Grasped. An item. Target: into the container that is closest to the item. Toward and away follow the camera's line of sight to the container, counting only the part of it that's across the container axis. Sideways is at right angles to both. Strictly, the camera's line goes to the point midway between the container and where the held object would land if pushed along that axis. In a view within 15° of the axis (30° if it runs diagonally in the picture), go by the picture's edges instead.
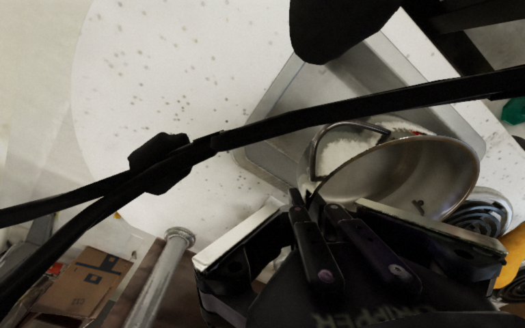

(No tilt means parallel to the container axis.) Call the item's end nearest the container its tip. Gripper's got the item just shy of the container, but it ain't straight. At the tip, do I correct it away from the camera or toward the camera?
Away
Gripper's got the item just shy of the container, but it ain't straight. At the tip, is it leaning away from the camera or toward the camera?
Toward
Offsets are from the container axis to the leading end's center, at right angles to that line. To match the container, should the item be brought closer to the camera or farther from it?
Farther
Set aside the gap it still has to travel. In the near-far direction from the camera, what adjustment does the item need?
Move it farther from the camera.
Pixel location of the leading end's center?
(350, 162)
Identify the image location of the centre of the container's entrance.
(357, 154)
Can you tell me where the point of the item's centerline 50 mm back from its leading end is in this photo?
(376, 197)
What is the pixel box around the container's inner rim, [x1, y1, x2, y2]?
[239, 15, 476, 235]
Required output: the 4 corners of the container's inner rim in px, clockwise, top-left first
(338, 15), (476, 155), (368, 235), (239, 153)
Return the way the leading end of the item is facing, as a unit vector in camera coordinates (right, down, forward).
[-0.06, -0.59, 0.80]
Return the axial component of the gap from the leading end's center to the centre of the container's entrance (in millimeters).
24.0 mm
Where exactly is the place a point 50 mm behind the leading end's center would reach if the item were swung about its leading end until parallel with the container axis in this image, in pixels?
(375, 190)
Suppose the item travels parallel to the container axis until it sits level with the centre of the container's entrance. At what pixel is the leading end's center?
(342, 153)
